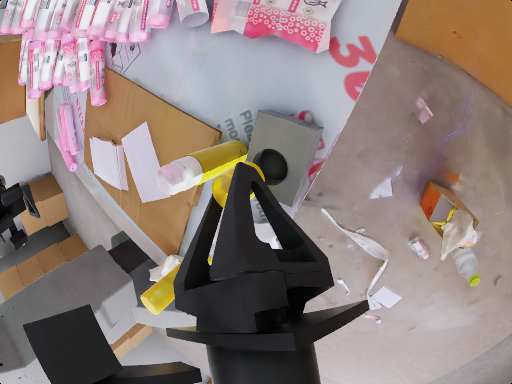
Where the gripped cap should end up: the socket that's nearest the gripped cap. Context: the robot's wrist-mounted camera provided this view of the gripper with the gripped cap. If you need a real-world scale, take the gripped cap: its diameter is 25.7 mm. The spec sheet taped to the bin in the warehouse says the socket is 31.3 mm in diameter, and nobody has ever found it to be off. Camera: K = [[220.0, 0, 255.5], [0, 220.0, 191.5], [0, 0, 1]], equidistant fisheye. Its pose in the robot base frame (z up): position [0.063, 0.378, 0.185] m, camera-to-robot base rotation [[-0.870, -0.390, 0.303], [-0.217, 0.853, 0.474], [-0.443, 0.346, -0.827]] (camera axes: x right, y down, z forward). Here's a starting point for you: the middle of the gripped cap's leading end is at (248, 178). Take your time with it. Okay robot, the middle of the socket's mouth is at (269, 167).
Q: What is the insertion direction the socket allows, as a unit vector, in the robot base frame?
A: [0.00, 0.00, -1.00]

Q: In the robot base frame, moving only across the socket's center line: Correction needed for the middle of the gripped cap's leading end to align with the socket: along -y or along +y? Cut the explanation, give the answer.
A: -y

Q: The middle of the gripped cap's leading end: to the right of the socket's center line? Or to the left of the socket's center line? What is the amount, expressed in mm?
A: Left, 5.9 mm

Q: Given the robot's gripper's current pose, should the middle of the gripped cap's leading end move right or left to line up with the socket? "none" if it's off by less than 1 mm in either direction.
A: Right

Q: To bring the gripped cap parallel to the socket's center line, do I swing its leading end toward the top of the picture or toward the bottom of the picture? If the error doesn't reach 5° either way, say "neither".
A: neither

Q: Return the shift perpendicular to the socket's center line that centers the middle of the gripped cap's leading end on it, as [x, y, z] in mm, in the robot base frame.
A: [-5.1, -3.9, 0.0]

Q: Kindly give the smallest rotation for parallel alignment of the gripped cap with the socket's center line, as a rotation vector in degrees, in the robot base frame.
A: [2, 0, 0]

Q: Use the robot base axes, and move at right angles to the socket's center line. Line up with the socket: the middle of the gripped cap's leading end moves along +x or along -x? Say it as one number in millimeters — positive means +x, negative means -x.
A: -5.1

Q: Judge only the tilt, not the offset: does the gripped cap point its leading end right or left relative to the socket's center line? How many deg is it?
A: Right, 1°

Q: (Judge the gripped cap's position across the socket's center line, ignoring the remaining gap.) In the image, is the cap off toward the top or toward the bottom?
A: Bottom

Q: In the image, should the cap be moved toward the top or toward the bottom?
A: Top

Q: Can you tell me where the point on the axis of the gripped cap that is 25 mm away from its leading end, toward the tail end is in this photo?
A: (230, 190)

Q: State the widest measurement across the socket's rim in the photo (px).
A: 38 px

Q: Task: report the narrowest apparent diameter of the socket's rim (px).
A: 34 px

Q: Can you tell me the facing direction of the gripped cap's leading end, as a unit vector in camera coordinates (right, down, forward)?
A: [0.45, -0.37, 0.81]

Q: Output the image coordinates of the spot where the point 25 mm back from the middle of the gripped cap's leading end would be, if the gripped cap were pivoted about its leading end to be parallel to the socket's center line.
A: (230, 189)

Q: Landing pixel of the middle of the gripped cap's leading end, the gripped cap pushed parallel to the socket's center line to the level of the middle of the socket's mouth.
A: (263, 169)
